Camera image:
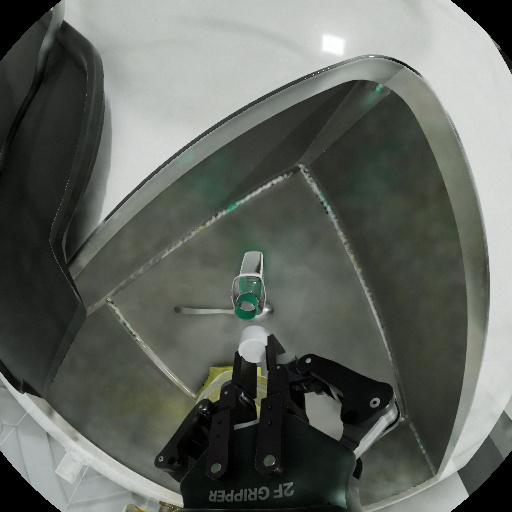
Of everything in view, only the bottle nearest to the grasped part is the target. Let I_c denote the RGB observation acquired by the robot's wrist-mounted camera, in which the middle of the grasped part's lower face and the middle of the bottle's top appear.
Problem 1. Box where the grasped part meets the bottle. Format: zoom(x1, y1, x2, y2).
zoom(210, 270, 310, 370)
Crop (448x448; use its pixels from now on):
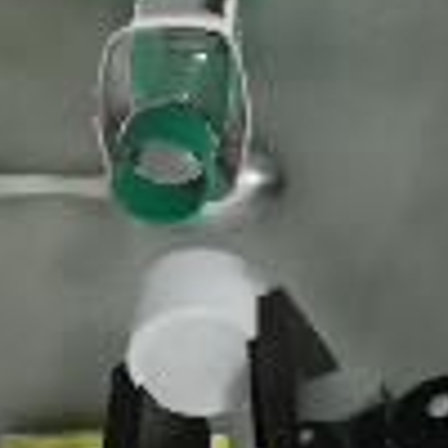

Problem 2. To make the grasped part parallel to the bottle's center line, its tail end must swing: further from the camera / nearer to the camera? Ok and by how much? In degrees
further, 1°

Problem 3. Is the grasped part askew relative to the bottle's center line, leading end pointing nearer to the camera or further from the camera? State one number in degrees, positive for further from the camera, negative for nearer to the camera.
+1

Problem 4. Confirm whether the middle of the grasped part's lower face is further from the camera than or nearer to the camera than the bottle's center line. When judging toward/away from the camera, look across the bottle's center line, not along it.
further

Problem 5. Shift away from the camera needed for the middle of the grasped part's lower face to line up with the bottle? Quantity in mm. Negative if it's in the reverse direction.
-6.8

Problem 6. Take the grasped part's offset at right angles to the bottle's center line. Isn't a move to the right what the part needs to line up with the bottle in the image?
No

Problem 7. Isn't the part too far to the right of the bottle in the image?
Yes
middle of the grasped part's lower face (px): (203, 302)
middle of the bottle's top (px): (160, 182)
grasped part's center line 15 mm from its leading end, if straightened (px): (198, 356)
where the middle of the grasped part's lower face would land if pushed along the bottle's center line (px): (211, 218)
